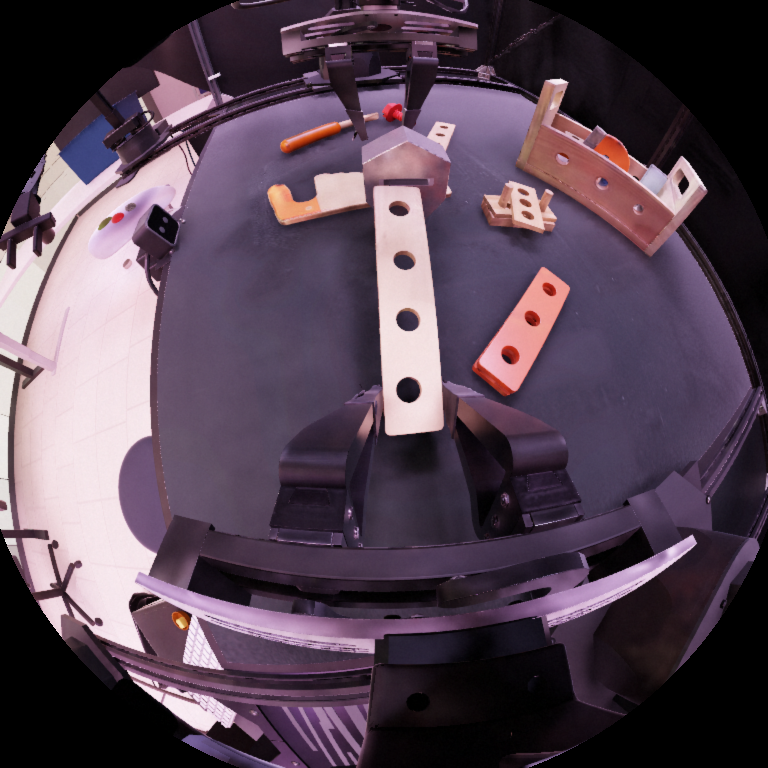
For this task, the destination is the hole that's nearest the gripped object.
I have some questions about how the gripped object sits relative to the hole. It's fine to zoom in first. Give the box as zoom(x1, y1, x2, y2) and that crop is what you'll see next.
zoom(290, 160, 530, 400)
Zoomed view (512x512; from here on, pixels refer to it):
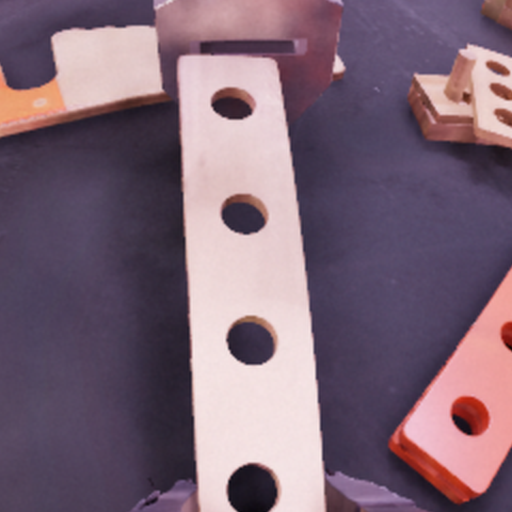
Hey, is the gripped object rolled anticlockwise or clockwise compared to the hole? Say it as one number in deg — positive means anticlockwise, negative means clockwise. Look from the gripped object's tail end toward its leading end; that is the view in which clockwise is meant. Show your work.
Across its leading end, its midline runs from (178,59) to (273,62)
Matched to the hole, that would run from (178,62) to (274,59)
So it's rolled about 5° clockwise
Answer: -5
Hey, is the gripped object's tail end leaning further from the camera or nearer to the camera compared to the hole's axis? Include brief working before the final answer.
If it were straight, the gripped object would be seen about 34° from end-on
It's seen about 46° from end-on
Its tail end leans 46 - 34 = 12° further from the camera, so its leading end points nearer to the camera
Answer: further
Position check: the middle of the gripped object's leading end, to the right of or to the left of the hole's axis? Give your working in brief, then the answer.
Leading end at (226,59), hole at (248,46)
Gap along the axis ≈ 6.0 mm
Pushed straight in, it lands at (224,49)
Its miss has a component of 24.2 px to the left
Scale that way ≈ 3.29 px/mm
Offset = 24.2 / 3.29 = 7.4 mm
Answer: left
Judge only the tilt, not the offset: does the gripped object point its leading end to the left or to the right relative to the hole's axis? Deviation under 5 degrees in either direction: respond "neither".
neither
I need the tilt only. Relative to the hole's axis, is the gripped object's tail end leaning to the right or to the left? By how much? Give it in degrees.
left, 3 degrees
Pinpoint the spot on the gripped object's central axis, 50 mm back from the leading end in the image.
(239,192)
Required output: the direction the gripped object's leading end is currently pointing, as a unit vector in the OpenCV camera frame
[-0.05, -1.00, 0.08]
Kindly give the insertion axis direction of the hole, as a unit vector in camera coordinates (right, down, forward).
[-0.06, -0.96, 0.29]
